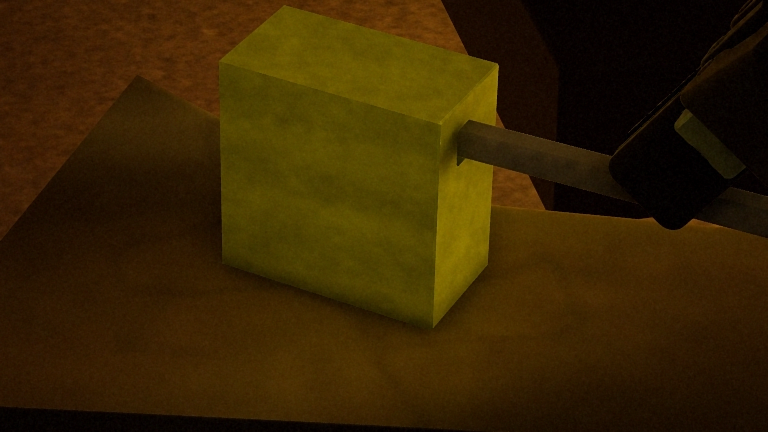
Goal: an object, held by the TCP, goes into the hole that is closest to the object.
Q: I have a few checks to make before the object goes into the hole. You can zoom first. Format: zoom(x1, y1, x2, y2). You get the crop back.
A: zoom(370, 60, 560, 250)
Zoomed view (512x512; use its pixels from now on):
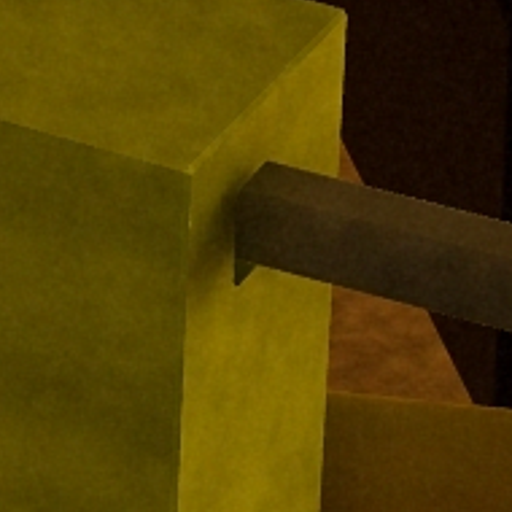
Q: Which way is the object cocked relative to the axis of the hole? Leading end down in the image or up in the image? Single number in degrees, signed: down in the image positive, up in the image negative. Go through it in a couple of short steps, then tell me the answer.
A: Leading end at (253, 210)
20 mm back along its center line: (468, 266)
If it were straight, that would be at (467, 271)
The difference has a component of 5.5 px up in the image
At about 11.94 px/mm, that's 5.5 / 11.94 = 0.5 mm
Its rear end leans asin(0.5 / 20) = 1° that way, so its leading end points down in the image
=> 1
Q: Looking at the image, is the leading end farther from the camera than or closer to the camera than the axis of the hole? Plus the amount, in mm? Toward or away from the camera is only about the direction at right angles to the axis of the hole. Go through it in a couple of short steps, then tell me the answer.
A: Leading end at (253, 210), hole at (254, 233)
Gap along the axis ≈ 1.5 mm
Pushed straight in, it lands at (237, 205)
Its miss has a component of 23.3 px closer to the camera
Scale that way ≈ 4.12 px/mm
Offset = 23.3 / 4.12 = 5.7 mm
=> Closer, 5.7 mm
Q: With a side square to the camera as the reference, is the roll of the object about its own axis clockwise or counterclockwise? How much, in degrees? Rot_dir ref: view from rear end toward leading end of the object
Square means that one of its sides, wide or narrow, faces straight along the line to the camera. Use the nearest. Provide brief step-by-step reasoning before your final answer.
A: Across its leading end, its midline runs from (252, 244) to (253, 175)
Square to the camera, that would run from (242, 249) to (263, 170)
So it's rolled about 35° counterclockwise
=> Counterclockwise, 35°
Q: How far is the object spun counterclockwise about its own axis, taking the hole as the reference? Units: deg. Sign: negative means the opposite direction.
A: 2
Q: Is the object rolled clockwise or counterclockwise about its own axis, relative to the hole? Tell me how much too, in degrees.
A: Counterclockwise, 2°
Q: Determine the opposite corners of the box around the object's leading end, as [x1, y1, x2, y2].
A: [235, 155, 271, 264]
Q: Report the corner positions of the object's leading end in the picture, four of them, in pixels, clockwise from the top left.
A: (271, 155), (270, 224), (235, 264), (235, 195)
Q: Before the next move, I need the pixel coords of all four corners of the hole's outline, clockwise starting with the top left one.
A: (275, 174), (271, 250), (232, 292), (236, 215)
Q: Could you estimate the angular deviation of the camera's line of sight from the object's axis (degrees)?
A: 69°
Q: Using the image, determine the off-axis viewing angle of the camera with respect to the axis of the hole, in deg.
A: 69°
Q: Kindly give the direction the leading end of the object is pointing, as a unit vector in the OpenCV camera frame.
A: [-0.89, -0.25, 0.38]
